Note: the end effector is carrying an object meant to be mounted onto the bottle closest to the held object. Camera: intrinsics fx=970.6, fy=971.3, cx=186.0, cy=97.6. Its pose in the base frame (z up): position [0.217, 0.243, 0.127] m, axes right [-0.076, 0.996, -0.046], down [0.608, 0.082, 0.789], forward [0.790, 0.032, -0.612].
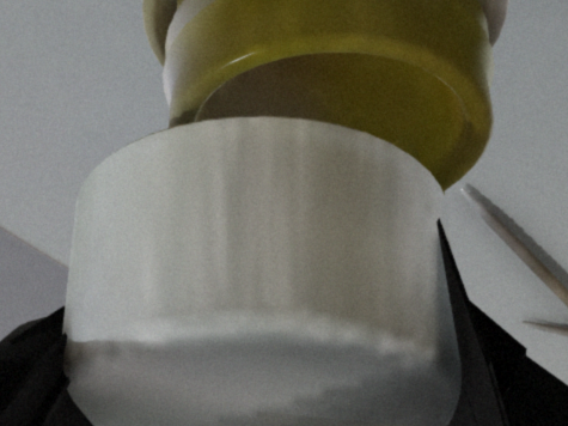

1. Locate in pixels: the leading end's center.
(258, 219)
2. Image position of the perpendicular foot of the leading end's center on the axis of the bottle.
(337, 172)
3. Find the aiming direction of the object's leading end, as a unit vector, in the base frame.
[-0.02, -0.01, -1.00]
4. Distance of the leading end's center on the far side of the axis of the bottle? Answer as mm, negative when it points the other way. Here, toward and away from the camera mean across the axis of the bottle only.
7.0
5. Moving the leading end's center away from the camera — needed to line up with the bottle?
No
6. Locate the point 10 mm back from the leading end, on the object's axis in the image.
(259, 329)
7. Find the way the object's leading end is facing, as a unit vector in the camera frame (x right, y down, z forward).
[0.04, -0.80, 0.59]
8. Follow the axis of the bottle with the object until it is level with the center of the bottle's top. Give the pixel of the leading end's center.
(258, 199)
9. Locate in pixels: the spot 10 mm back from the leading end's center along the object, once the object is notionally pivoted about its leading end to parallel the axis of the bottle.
(258, 328)
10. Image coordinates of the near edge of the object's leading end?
(249, 113)
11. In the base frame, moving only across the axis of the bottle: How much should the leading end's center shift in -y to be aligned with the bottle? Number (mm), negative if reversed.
-5.2
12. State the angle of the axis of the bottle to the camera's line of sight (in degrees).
55
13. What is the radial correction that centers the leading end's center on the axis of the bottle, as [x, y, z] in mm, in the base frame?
[-8.1, 5.2, 0.0]
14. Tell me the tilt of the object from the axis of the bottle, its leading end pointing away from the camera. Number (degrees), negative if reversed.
-1
